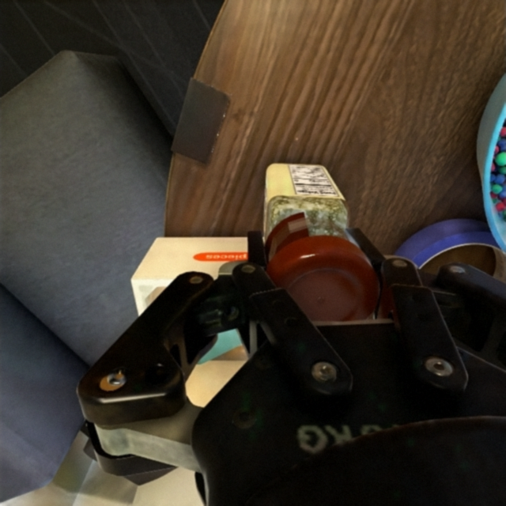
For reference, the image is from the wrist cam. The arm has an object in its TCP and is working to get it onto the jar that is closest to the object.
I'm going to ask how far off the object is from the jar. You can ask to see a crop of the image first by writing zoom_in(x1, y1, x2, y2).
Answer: zoom_in(250, 190, 410, 350)
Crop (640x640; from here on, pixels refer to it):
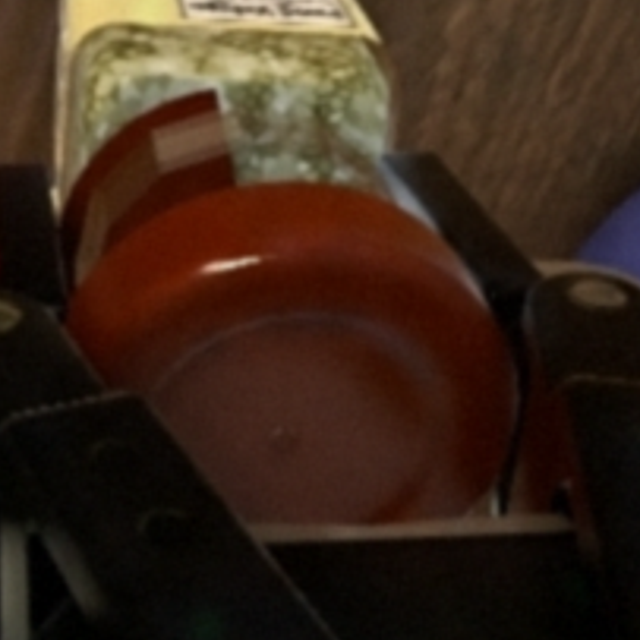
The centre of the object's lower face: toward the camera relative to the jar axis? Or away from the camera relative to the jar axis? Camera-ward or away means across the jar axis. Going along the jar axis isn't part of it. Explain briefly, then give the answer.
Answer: Leading end at [262, 370], jar at [244, 290]
Gap along the axis ≈ 19.9 mm
Pushed straight on, it lands at [238, 275]
Its miss has a component of 15.9 px toward the camera
Scale that way ≈ 7.46 px/mm
Offset = 15.9 / 7.46 = 2.1 mm
Answer: Toward
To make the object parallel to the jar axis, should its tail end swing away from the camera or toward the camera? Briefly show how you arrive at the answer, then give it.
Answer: Leading end at [262, 370]
10 mm back along its center line: [282, 431]
If it were straight, that would be at [276, 427]
The difference has a component of 4.8 px away from the camera
At about 8.43 px/mm, that's 4.8 / 8.43 = 0.6 mm
Its tail end leans asin(0.6 / 10) = 3° that way, so its leading end points toward the camera
Answer: Toward
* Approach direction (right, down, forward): [0.02, -0.47, 0.88]
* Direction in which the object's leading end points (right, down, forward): [-0.04, -0.51, 0.86]
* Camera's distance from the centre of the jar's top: 16.3 cm
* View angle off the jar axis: 31°
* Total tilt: 4°
